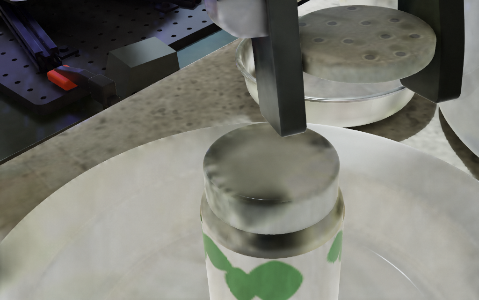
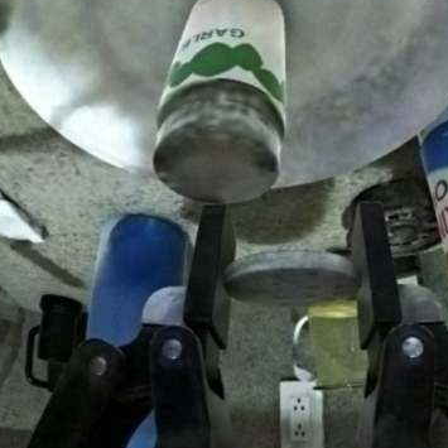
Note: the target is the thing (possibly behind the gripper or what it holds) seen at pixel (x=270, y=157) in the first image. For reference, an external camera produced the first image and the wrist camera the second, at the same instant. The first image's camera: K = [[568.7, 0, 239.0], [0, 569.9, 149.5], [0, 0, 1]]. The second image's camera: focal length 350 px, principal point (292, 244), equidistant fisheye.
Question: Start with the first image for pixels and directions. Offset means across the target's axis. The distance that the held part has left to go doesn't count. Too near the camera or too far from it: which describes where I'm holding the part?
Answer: Too far from it.
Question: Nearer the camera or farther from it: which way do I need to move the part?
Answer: Nearer the camera.
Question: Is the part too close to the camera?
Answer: No.
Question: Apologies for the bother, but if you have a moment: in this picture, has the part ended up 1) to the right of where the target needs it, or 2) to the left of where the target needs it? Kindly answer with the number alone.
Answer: 1
